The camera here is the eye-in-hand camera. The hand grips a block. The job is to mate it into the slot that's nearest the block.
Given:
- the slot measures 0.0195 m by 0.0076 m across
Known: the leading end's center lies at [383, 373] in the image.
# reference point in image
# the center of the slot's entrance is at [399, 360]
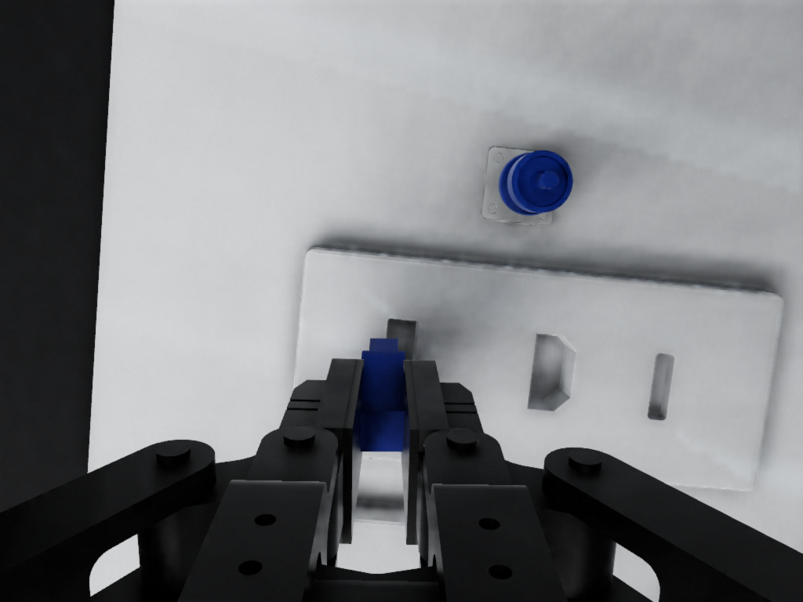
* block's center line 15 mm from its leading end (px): [382, 404]
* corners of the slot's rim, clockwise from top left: [388, 318], [419, 321], [411, 400], [380, 398]
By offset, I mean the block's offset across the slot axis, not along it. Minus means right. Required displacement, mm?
-3.9 mm
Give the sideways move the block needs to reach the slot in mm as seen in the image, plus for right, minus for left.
+3.9 mm
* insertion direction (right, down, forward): [-0.03, -0.11, 0.99]
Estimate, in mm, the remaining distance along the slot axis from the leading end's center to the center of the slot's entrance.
Can't tell exactly from nearly end-on: about 0 to 14 mm. A look from the side would settle it.
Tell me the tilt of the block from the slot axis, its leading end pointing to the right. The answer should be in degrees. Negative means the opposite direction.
1
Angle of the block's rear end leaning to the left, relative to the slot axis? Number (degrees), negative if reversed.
1
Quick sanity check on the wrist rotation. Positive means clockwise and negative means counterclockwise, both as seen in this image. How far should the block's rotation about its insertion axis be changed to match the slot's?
5°
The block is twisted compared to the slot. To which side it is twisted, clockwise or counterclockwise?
Counterclockwise
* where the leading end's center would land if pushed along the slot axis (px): [383, 369]
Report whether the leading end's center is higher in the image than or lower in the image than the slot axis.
lower
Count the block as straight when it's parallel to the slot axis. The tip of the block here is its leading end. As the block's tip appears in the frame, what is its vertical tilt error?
Tip tilted up
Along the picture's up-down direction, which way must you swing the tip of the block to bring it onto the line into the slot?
Downward
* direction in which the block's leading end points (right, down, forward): [-0.01, -0.36, 0.93]
